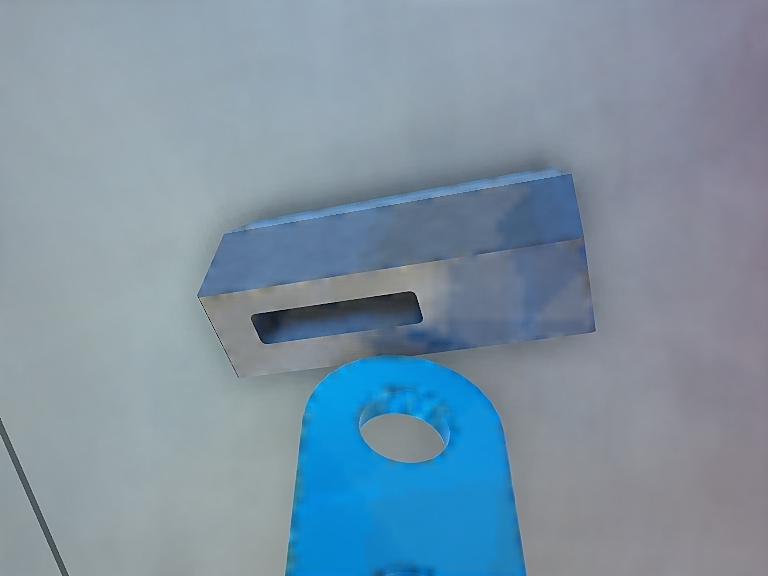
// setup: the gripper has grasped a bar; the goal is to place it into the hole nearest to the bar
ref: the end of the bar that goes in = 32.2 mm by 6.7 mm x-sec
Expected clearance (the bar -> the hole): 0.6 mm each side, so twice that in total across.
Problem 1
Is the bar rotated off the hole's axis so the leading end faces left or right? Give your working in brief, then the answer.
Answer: Leading end at (401, 366)
30 mm back along its center line: (404, 498)
If it were straight, that would be at (387, 498)
The difference has a component of 16.3 px right
At about 6.36 px/mm, that's 16.3 / 6.36 = 2.6 mm
Its tail end leans asin(2.6 / 30) = 5° that way, so its leading end points left
Answer: Left
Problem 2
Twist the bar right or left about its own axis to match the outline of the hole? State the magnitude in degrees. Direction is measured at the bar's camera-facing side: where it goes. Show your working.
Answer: Across its leading end, its midline runs from (364, 362) to (437, 369)
Matched to the hole, that would run from (365, 372) to (437, 359)
So it's rolled about 21° right
Answer: Left, 21°
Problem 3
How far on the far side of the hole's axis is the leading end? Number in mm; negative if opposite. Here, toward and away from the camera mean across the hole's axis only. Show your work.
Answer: Leading end at (401, 366), hole at (335, 318)
Gap along the axis ≈ 8.7 mm
Pushed straight in, it lands at (404, 335)
Its miss has a component of 5.9 px away from the camera
Scale that way ≈ 3.87 px/mm
Offset = 5.9 / 3.87 = 1.5 mm
Answer: 1.5
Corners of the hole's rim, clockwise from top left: (248, 314), (414, 290), (424, 322), (262, 344)
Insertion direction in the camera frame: [0.09, -0.61, 0.78]
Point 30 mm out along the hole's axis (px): (311, 436)
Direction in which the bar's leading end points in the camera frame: [0.00, -0.62, 0.79]
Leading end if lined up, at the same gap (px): (329, 348)
